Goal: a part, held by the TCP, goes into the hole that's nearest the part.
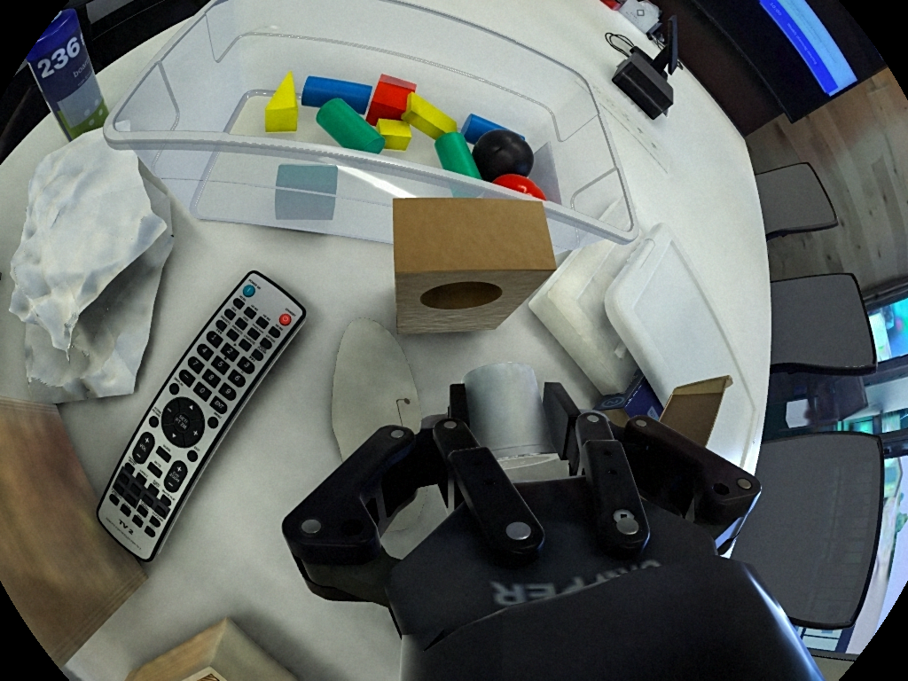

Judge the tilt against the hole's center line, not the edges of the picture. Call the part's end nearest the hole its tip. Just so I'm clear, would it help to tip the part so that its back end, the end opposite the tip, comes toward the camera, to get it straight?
No

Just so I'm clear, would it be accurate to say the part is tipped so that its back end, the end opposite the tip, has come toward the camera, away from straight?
Yes

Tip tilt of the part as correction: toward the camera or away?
As correction, the tip should be tilted 15° toward the camera.

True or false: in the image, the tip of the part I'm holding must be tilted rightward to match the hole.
True

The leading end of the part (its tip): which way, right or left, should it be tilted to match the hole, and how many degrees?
Right, 2°

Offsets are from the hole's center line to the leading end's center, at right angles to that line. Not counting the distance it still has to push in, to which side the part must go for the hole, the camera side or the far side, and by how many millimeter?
To the camera side, 5.1 mm.

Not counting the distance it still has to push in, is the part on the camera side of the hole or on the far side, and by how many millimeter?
On the far side, 5.1 mm.

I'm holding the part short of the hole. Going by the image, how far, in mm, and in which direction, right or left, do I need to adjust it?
13.9 mm, left
